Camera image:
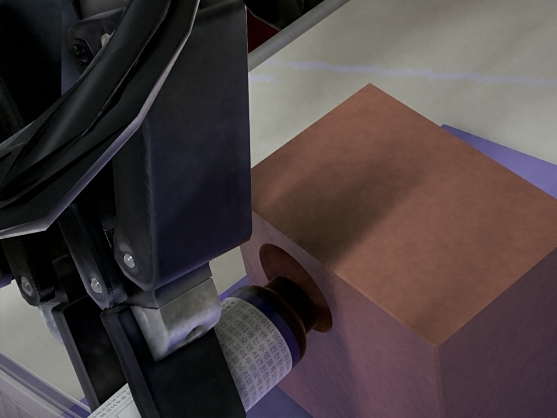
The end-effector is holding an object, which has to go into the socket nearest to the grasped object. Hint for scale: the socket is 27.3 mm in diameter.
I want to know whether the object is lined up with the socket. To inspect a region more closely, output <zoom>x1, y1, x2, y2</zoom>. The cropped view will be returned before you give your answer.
<zoom>180, 228, 370, 418</zoom>
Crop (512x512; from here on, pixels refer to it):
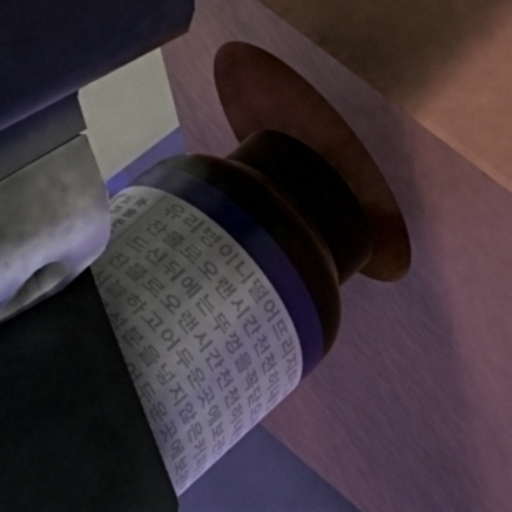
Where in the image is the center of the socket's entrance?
(310, 162)
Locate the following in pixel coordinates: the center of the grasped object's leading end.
(307, 199)
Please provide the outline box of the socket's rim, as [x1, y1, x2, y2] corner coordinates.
[213, 41, 410, 282]
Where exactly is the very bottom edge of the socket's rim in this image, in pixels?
(401, 279)
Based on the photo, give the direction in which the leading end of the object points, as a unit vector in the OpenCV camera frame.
[0.67, -0.56, 0.49]
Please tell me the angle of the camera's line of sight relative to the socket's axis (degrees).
70
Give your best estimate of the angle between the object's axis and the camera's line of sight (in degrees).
63
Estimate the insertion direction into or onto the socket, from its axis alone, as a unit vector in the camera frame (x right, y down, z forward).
[0.75, -0.56, 0.37]
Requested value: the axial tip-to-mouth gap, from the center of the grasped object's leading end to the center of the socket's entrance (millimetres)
2.4
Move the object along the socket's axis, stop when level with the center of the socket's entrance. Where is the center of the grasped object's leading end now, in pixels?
(326, 184)
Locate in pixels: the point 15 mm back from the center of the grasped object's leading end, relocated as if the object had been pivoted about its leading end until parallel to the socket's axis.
(185, 295)
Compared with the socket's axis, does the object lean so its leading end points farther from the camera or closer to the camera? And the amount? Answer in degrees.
8° farther
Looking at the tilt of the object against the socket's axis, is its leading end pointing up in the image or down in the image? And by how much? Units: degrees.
3° up
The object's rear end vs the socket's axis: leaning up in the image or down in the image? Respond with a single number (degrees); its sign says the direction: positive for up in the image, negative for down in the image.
-3
